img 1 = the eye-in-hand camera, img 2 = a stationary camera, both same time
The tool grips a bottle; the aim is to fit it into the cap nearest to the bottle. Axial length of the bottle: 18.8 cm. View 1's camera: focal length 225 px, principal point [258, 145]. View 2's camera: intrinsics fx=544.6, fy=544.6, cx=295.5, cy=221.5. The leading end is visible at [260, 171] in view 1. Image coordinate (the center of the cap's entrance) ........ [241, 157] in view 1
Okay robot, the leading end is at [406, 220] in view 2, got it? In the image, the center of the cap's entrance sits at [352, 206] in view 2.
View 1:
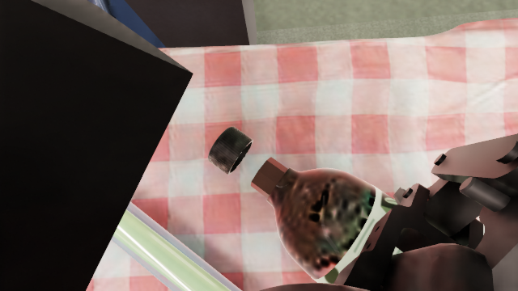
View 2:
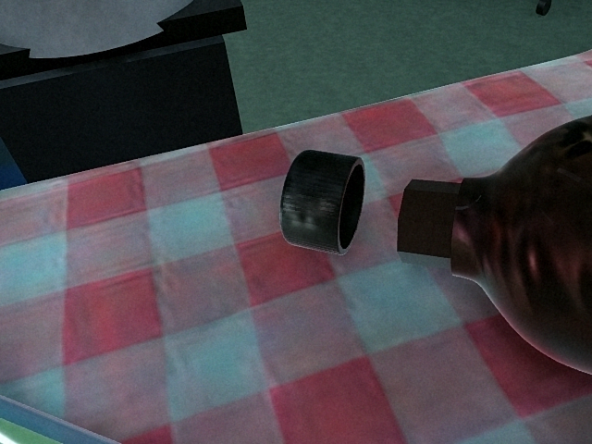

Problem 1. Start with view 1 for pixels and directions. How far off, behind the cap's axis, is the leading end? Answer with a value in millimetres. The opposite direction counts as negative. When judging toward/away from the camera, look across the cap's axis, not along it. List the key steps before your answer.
View 1: leading end at [260, 171], cap at [241, 157]
View 2: leading end at [406, 220], cap at [352, 206]
Let g be the gap along the axis, d the offset away from view 1's camera, and s the offset downward in view 1
s ≈ -0.1 mm
In view 1 it looks 15.8 mm out along the axis: 0.99 g + 0.13 d = 15.8
In view 2 it looks 1.1 mm across the axis (down is positive): 0.74 d + 0.67 s = 1.1
Solving: g = 15.8 mm, d = 1.6 mm
So: 1.6

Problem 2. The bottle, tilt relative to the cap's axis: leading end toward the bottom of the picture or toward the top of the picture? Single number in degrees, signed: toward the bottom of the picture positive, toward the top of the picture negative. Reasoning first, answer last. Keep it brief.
Leading end at [260, 171]
50 mm back along its center line: [326, 218]
If it were straight, that would be at [324, 216]
The difference has a component of 1.1 px toward the bottom of the picture
At about 1.6 px/mm, that's 1.1 / 1.6 = 0.7 mm
Its rear end leans asin(0.7 / 50) = 1° that way, so its leading end points toward the top of the picture
So: -1

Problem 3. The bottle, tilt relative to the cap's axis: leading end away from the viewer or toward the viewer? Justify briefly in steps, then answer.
If it were straight, the bottle would be seen about 89° from end-on
It's seen about 82° from end-on
Its rear end leans 89 - 82 = 7° toward the viewer, so its leading end points away from the viewer
So: Away
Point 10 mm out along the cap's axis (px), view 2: [386, 213]
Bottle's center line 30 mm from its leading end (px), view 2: [522, 233]
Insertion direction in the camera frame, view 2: [-0.93, -0.18, 0.31]
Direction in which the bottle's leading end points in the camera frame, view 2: [-0.91, -0.11, 0.40]
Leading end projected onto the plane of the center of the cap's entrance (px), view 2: [352, 210]
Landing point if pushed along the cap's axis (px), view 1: [241, 157]
